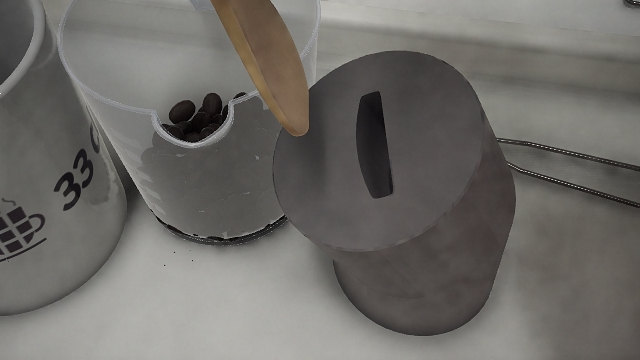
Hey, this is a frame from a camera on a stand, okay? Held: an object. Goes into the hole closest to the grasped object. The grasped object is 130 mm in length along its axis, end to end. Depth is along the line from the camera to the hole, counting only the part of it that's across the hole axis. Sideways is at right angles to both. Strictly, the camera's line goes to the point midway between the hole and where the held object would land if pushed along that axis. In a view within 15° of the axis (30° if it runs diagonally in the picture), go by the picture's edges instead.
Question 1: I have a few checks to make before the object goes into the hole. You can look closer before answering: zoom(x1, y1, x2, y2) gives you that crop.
zoom(110, 0, 450, 340)
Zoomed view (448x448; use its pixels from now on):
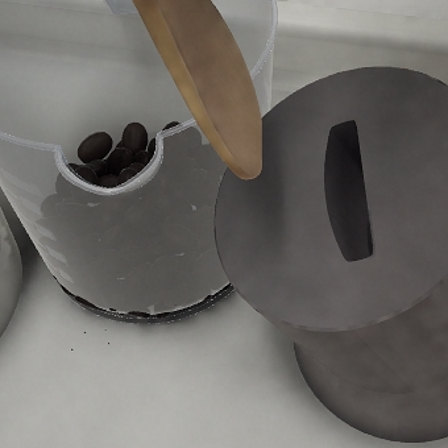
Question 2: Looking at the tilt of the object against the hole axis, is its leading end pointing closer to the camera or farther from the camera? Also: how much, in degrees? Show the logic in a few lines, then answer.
Leading end at (258, 148)
30 mm back along its center line: (189, 42)
If it were straight, that would be at (182, 60)
The difference has a component of 9.9 px farther from the camera
At about 4.06 px/mm, that's 9.9 / 4.06 = 2.4 mm
Its rear end leans asin(2.4 / 30) = 5° that way, so its leading end points closer to the camera
Final answer: 5 degrees closer
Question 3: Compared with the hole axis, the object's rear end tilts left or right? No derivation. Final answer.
right
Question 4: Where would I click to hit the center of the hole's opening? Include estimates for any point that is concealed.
(344, 190)
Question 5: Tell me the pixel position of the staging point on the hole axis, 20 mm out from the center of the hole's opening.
(309, 144)
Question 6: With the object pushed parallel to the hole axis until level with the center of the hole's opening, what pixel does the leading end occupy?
(311, 211)
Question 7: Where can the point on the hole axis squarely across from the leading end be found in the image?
(294, 124)
